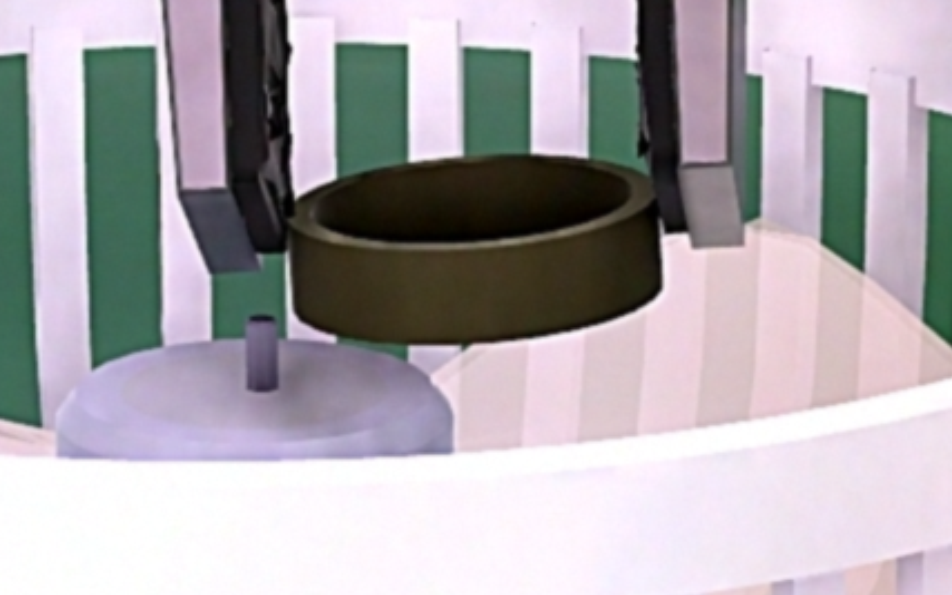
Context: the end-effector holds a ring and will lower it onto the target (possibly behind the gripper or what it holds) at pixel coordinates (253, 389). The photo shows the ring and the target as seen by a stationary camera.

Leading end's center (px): (478, 294)
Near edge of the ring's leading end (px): (480, 344)
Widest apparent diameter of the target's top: 374 px
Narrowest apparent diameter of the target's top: 111 px
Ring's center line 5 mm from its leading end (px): (473, 231)
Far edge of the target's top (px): (256, 335)
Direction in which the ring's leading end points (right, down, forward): [0.06, 0.97, 0.24]
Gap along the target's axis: 6.7 mm
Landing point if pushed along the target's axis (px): (478, 378)
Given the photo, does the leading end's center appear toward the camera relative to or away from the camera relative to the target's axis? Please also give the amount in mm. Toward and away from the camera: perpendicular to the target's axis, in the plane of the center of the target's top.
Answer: Away, 2.4 mm
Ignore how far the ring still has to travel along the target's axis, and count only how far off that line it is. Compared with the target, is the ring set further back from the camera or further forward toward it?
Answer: Further back
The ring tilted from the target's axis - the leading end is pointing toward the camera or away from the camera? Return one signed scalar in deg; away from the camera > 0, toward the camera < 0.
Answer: -1
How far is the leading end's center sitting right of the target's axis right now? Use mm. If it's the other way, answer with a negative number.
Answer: 17.2
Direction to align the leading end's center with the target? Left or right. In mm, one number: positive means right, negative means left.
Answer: -17.2
